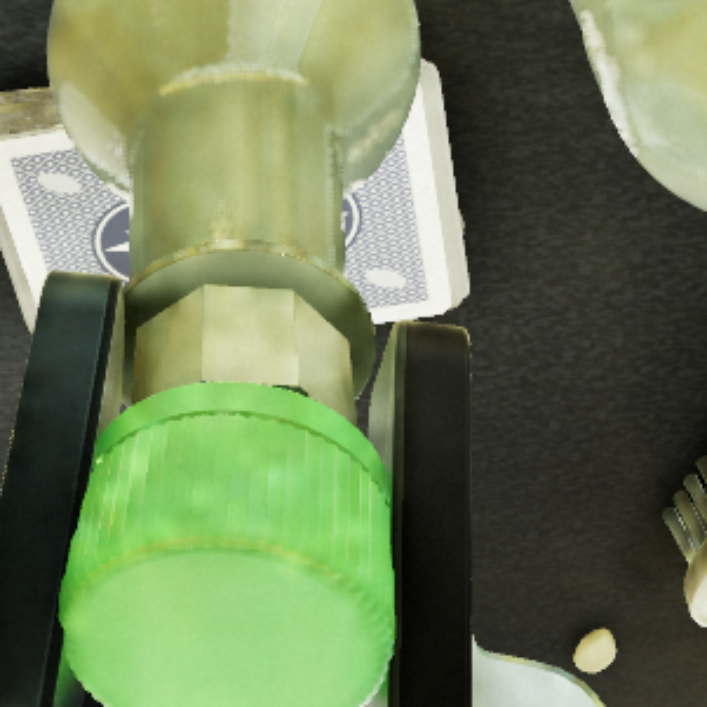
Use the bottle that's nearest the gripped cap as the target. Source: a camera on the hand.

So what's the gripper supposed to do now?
Tilt the gripped cap's rear end 5° right, pivoting on its leading end. Then slide it straight on.
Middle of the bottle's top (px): (239, 465)
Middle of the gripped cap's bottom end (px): (237, 494)
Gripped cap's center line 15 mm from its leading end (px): (223, 644)
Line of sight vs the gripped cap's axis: 47°
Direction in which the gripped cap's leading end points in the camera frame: [0.08, -0.51, 0.86]
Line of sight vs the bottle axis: 48°
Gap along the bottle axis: 3 mm
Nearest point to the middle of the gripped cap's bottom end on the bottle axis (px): (240, 495)
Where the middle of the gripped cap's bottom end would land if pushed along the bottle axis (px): (236, 464)
